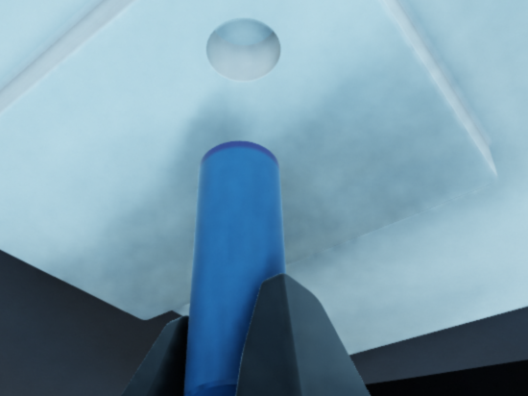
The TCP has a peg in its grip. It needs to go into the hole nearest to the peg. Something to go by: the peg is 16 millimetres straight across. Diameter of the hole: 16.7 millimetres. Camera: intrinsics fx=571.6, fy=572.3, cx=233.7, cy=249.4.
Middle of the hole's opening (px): (243, 51)
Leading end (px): (239, 170)
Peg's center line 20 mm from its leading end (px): (238, 249)
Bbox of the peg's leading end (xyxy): [198, 139, 279, 198]
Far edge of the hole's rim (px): (242, 81)
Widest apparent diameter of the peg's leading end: 81 px
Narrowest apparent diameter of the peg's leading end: 59 px
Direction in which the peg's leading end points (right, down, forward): [0.01, -0.78, 0.62]
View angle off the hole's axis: 37 deg
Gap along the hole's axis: 34.0 mm
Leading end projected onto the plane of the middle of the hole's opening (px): (241, 59)
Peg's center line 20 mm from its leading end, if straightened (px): (237, 254)
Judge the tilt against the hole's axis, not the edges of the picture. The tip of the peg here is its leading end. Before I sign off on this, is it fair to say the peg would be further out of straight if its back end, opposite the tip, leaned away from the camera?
No
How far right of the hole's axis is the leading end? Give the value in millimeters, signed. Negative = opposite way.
-0.5
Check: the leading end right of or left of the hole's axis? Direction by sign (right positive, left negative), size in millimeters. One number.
-0.5
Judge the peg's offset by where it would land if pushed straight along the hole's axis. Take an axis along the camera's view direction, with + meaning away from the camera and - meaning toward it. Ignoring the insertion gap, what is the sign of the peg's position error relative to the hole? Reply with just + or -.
+
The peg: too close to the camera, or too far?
Too far
